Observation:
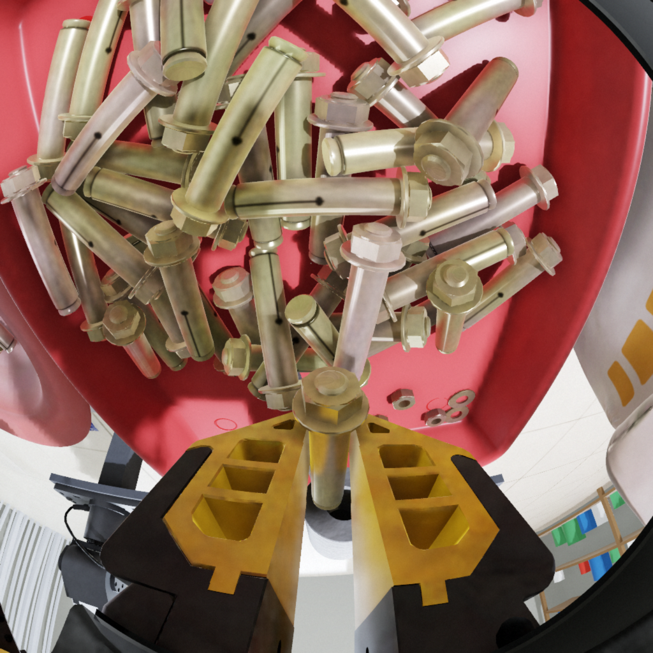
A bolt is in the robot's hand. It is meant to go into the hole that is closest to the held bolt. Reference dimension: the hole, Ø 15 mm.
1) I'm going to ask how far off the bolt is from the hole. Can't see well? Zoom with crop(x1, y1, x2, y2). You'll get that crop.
crop(260, 420, 410, 570)
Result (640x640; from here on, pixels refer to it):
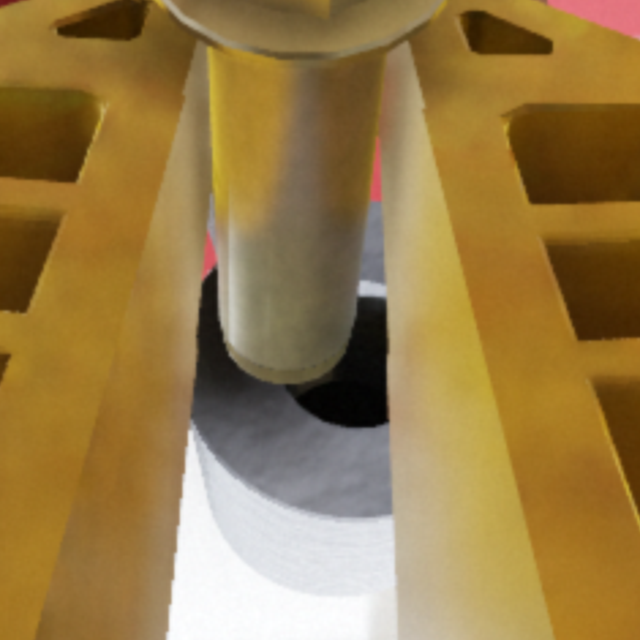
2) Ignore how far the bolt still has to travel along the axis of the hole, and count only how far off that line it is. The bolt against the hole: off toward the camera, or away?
toward the camera
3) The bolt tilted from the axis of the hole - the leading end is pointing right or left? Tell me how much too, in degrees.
0°
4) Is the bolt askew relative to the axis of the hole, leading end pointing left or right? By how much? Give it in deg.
0°
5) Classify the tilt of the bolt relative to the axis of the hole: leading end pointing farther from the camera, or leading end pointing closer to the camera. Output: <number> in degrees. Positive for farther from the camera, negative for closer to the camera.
-8
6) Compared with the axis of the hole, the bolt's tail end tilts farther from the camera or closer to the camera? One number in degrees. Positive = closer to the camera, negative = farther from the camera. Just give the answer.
-8
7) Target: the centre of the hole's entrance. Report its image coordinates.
(358, 353)
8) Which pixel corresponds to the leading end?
(286, 331)
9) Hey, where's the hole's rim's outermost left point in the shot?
(276, 346)
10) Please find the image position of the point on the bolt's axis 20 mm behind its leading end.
(291, 215)
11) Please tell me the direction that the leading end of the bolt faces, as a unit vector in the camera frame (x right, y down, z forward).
[-0.01, 0.84, 0.55]
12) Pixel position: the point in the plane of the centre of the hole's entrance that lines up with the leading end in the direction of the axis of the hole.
(286, 367)
